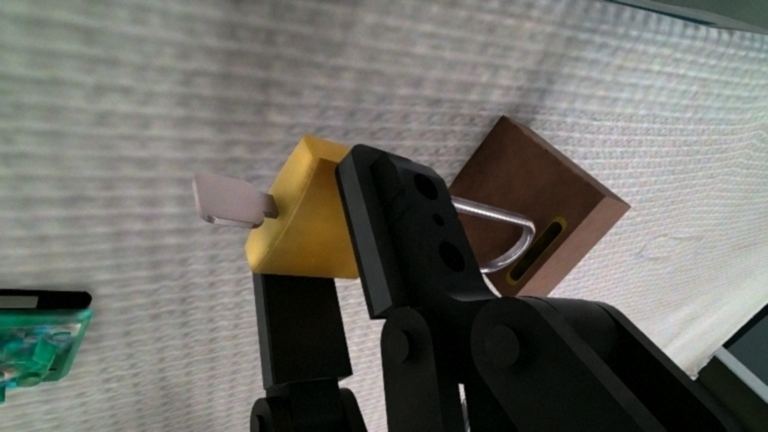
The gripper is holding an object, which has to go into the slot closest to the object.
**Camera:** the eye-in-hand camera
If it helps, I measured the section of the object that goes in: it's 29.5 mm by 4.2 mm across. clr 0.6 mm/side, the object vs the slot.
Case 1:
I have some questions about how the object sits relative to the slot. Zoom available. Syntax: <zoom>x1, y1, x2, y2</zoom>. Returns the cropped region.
<zoom>270, 100, 600, 430</zoom>
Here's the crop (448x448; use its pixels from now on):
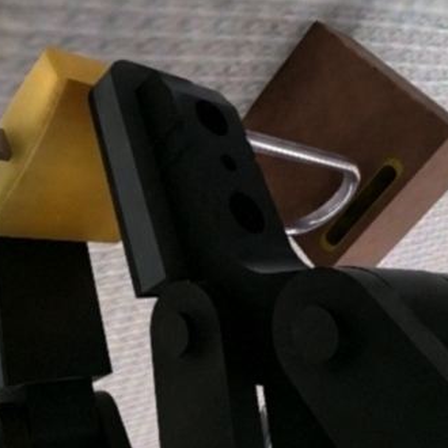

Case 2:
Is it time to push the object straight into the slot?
No. Turn the object 3 degrees counterclockwise, as seen from its tail end. Then guide it straight in.

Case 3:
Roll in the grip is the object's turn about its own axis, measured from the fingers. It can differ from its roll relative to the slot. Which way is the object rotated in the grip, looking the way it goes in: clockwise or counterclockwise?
counterclockwise

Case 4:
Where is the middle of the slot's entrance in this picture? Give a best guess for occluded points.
(359, 206)

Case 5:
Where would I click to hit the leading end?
(342, 202)

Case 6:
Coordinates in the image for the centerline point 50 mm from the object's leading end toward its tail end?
(223, 182)

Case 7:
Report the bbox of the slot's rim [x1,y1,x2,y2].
[325, 166, 396, 244]

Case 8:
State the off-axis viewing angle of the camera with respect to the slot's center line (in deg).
32 degrees

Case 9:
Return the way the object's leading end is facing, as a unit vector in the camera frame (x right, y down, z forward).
[0.76, 0.15, 0.63]

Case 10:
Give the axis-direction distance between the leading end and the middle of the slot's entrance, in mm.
9.1 mm

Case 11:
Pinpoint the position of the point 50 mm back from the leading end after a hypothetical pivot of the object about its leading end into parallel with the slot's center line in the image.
(220, 179)

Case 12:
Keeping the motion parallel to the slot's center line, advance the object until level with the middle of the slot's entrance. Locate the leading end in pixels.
(360, 206)

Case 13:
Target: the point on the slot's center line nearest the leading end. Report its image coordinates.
(342, 203)
